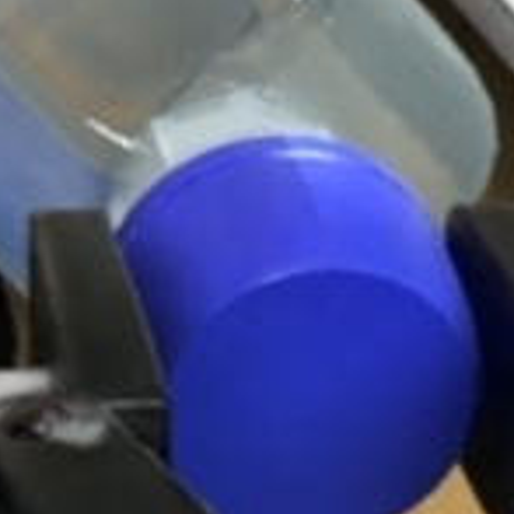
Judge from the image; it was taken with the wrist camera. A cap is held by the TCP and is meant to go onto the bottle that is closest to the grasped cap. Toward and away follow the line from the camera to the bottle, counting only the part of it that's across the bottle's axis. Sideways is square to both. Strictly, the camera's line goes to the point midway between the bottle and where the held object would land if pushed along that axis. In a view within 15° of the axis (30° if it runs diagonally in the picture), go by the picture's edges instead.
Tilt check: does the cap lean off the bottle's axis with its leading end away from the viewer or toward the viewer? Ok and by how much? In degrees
9° toward
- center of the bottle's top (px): (252, 252)
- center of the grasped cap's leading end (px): (267, 292)
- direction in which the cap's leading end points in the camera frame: [-0.03, -0.32, 0.95]
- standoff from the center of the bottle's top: 14.0 mm
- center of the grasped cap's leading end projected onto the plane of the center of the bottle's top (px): (248, 249)
